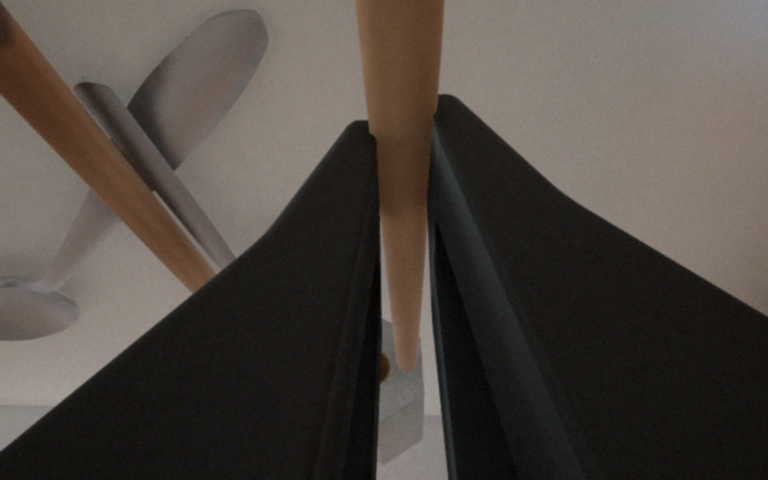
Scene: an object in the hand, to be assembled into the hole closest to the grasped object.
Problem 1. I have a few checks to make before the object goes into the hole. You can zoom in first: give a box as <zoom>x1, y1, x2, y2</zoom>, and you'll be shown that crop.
<zoom>340, 290, 530, 480</zoom>
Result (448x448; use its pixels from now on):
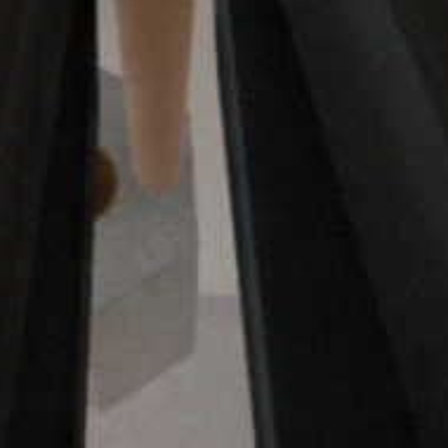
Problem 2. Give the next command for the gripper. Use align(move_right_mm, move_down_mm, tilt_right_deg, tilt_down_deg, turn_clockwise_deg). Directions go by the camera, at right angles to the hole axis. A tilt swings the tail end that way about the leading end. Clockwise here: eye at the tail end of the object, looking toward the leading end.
align(-8.6, -1.8, 0, 0, 0)
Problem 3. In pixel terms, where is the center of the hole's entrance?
(73, 182)
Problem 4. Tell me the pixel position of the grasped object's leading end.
(157, 170)
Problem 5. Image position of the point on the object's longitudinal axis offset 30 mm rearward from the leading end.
(155, 68)
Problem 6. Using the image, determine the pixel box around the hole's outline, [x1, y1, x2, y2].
[32, 143, 114, 222]
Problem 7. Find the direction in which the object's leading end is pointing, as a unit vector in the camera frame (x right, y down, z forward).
[0.03, 0.42, 0.91]
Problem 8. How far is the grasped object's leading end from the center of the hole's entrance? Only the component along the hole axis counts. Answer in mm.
11.0 mm
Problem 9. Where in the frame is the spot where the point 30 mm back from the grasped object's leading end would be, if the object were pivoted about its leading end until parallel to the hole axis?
(152, 70)
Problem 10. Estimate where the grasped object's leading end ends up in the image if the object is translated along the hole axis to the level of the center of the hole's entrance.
(158, 199)
